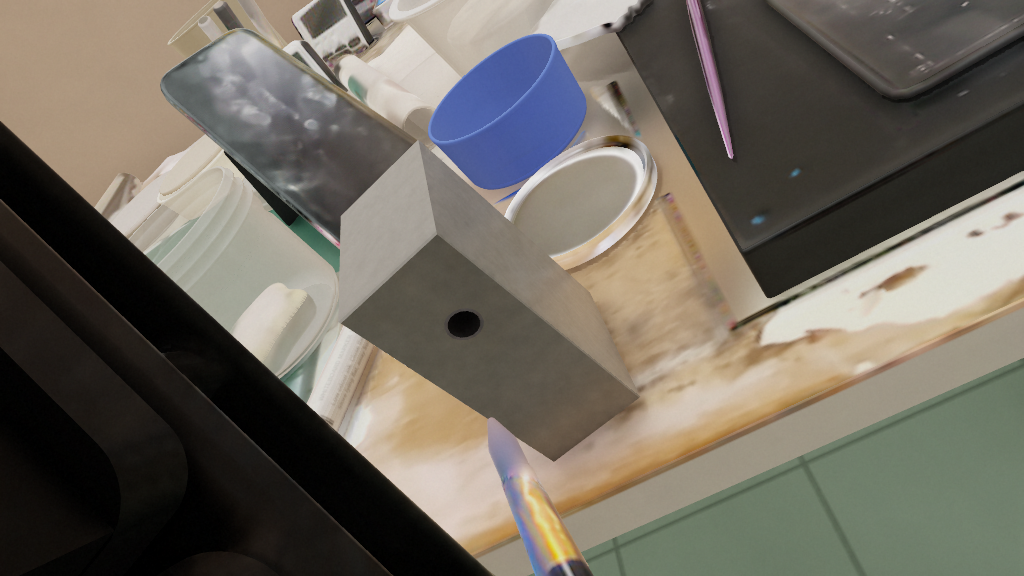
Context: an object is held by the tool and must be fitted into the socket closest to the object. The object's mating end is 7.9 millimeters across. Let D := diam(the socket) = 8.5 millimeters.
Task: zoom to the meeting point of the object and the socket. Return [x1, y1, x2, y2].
[330, 250, 620, 540]
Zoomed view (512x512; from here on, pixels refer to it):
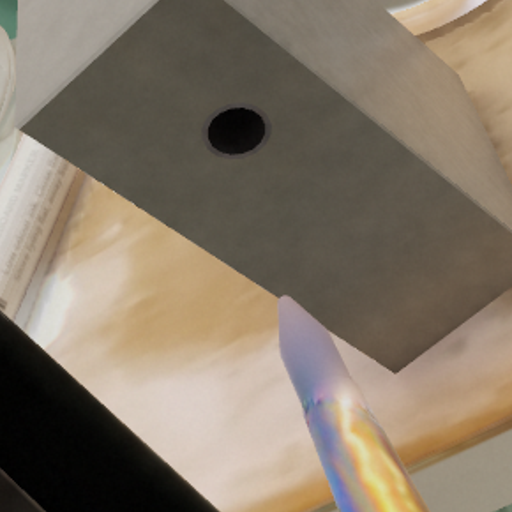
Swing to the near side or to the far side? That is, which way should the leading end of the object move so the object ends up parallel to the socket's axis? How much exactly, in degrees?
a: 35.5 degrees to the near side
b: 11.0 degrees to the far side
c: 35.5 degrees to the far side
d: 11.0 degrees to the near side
d
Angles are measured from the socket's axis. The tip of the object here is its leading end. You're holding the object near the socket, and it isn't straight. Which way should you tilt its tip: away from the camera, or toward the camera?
toward
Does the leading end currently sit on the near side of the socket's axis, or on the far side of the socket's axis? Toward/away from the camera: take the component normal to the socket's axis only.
Far side
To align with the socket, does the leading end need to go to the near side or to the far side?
Near side
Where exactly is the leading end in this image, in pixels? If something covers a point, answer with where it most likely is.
[284, 302]
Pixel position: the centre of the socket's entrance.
[236, 131]
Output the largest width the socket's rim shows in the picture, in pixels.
58
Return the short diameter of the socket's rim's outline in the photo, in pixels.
45
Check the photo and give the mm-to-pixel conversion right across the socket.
6.9
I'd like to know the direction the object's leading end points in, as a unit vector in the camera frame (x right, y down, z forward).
[-0.28, -0.37, 0.89]
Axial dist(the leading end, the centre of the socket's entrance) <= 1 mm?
No
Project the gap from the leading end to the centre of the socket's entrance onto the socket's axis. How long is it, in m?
0.028 m
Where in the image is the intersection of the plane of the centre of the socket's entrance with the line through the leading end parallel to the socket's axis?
[254, 168]
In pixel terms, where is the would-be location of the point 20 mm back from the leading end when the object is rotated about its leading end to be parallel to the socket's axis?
[312, 422]
